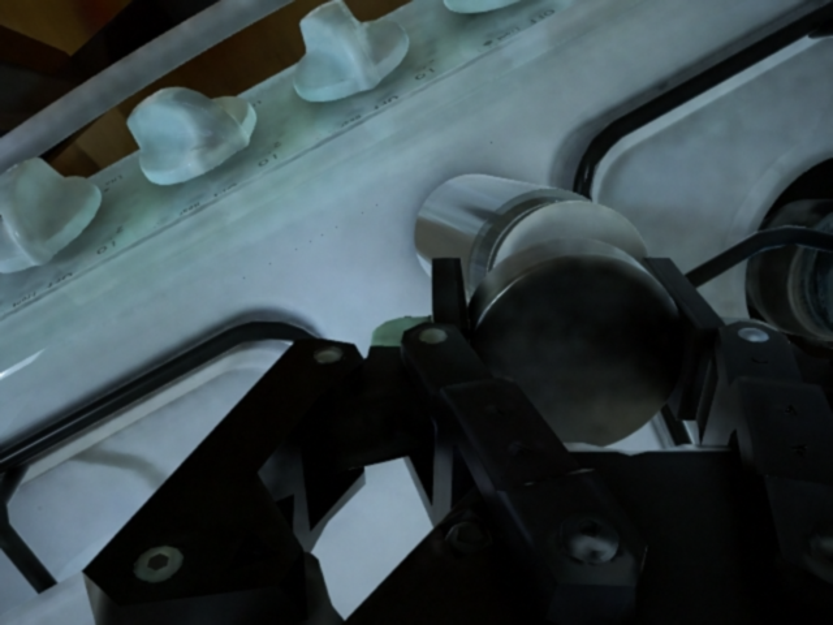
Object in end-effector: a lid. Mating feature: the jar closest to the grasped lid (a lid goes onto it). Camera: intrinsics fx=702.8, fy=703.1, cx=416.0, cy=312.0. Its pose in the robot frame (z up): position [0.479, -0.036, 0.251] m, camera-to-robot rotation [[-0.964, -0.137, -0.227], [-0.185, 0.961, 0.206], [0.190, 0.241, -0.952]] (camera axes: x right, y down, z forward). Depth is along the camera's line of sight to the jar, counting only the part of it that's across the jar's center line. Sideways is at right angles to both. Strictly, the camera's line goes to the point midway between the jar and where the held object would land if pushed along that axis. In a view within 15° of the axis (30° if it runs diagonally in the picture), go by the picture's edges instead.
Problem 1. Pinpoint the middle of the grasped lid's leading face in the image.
[561, 333]

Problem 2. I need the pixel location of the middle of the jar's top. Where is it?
[576, 286]

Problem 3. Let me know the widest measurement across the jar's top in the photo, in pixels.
168 px

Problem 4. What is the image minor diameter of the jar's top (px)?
149 px

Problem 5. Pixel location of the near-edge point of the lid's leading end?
[478, 282]

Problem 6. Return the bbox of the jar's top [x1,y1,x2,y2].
[497, 202, 653, 365]

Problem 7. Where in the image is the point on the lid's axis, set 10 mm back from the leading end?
[571, 352]

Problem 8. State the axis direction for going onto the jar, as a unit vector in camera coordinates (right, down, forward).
[-0.19, -0.24, 0.95]

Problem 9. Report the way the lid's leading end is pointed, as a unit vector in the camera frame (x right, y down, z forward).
[-0.01, -0.36, 0.93]

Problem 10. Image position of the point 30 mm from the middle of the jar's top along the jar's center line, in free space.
[639, 318]

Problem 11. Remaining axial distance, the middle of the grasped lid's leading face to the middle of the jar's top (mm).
13.9 mm

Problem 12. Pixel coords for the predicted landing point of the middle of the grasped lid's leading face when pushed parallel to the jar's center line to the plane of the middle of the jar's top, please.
[539, 317]

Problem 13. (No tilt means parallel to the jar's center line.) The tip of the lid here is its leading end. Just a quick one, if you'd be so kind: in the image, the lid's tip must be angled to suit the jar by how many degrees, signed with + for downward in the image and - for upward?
+11°

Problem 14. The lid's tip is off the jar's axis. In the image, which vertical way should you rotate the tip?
Down

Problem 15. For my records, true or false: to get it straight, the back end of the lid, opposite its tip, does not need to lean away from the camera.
False

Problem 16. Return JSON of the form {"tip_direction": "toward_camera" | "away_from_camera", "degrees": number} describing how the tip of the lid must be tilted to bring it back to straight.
{"tip_direction": "toward_camera", "degrees": 5}

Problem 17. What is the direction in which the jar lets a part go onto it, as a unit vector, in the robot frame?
[0.00, 0.00, -1.00]

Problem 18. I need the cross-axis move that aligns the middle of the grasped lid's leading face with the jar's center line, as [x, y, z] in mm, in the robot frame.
[-7.6, -8.6, 0.0]

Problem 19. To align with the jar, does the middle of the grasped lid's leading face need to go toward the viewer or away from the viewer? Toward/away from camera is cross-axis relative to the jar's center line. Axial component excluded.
Away

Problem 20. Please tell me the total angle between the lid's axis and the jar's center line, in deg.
12°
